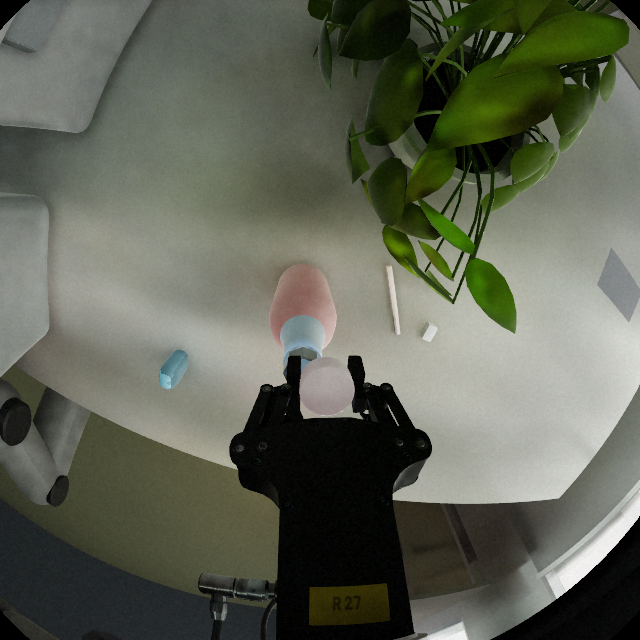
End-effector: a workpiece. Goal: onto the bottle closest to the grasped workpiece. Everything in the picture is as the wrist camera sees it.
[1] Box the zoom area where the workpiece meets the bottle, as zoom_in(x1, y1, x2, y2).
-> zoom_in(260, 320, 390, 450)
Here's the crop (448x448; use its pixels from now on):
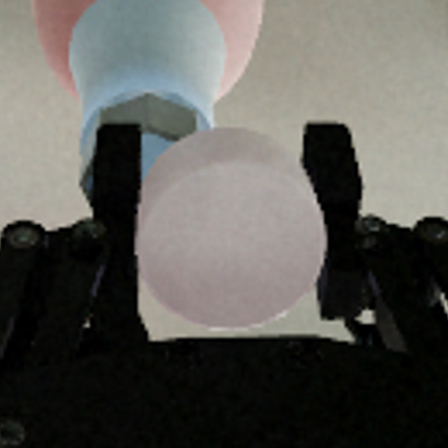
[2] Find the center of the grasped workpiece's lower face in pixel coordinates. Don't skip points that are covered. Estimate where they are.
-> (225, 210)
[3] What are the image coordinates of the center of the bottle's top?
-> (147, 185)
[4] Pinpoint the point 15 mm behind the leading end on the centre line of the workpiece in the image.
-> (231, 246)
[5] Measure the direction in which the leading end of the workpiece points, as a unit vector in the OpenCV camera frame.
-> [-0.04, -0.18, 0.98]
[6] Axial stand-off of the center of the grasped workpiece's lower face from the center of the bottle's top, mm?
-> 11.6 mm
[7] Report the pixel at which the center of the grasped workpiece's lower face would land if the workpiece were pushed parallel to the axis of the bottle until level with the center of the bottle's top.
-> (221, 175)
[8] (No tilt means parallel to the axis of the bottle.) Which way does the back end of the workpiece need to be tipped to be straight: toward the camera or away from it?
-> The back end needs to be tipped away from the camera.
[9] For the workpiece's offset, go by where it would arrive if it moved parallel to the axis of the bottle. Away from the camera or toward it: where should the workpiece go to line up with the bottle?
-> Away from it
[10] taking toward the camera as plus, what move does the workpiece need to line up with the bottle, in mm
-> -1.2 mm
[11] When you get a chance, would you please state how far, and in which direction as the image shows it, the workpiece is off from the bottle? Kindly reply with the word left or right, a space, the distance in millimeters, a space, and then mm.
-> right 13.3 mm
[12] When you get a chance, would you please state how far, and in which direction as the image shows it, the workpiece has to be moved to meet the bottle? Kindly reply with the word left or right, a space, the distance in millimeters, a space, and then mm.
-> left 13.3 mm
